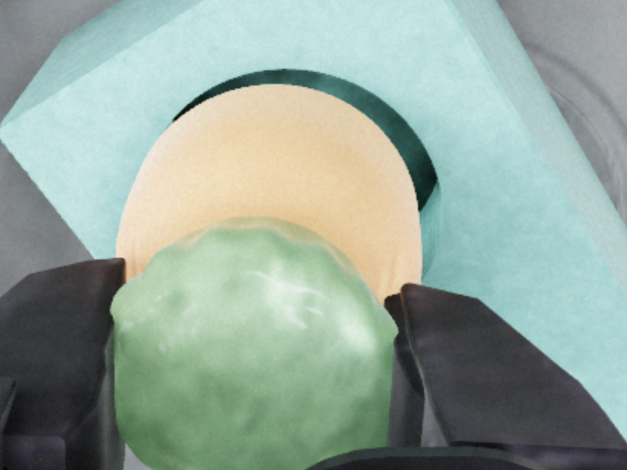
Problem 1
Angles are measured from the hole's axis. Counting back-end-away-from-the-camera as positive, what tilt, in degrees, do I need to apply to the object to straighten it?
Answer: 3 degrees
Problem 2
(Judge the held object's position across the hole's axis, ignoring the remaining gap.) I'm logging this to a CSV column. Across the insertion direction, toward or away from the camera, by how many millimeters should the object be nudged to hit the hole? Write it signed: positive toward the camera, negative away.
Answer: -0.9
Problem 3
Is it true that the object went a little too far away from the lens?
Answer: No
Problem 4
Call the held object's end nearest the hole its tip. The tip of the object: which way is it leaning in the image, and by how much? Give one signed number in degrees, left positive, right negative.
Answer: 2°
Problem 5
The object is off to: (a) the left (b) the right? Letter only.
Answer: a
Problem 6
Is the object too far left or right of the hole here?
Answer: left
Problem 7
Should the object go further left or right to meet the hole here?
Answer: right
